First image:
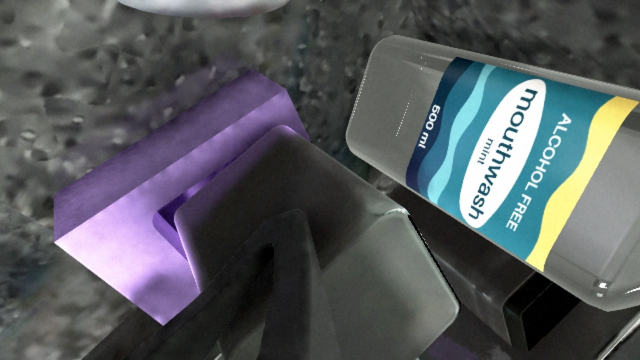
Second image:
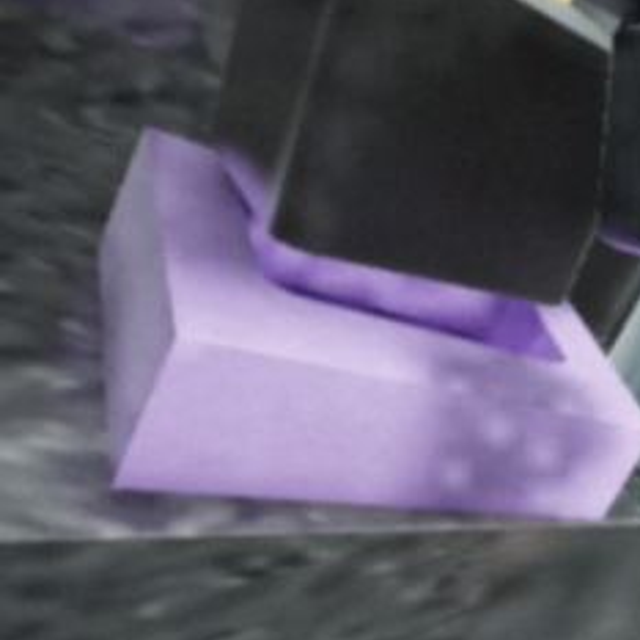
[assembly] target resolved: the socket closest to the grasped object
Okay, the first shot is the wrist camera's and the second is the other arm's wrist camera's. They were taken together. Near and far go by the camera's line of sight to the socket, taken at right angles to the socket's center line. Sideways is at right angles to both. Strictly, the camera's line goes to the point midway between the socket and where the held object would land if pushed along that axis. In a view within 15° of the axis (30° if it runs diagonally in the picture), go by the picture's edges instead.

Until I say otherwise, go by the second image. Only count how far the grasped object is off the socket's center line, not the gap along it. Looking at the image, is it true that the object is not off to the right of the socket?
Yes

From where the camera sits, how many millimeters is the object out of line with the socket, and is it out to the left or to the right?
7.2 mm, to the left

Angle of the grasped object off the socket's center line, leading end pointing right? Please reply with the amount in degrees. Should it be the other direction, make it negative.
5

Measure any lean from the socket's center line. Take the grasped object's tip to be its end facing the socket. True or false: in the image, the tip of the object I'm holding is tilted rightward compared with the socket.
True

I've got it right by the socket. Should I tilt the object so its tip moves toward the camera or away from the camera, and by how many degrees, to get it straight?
Tip toward the camera, 2°

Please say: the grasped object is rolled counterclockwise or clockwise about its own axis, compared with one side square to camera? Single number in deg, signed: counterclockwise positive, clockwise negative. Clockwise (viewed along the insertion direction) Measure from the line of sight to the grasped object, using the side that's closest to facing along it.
21

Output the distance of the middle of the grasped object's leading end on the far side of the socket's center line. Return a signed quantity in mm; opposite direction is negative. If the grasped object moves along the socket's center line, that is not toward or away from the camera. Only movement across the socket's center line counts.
10.1

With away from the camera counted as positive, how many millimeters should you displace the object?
-10.1 mm

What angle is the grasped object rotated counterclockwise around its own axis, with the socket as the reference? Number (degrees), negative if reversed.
7

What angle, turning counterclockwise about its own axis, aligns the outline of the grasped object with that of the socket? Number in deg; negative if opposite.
-7
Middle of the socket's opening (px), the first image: (245, 221)
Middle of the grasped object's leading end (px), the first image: (269, 213)
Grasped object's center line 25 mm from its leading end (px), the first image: (289, 239)
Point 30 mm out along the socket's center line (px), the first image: (269, 256)
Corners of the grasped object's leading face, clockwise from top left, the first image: (166, 217), (283, 118), (350, 210), (257, 293)
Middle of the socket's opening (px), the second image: (417, 279)
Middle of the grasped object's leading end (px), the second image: (405, 230)
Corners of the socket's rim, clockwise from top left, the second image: (233, 176), (514, 274), (572, 367), (264, 287)
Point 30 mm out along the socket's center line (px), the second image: (457, 200)
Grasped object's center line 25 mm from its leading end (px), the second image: (429, 159)
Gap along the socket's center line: 10.4 mm
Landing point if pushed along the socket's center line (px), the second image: (392, 257)
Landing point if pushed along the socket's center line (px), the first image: (261, 203)

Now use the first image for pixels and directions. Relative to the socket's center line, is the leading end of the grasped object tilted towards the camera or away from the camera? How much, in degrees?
5 deg away

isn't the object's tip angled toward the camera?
no
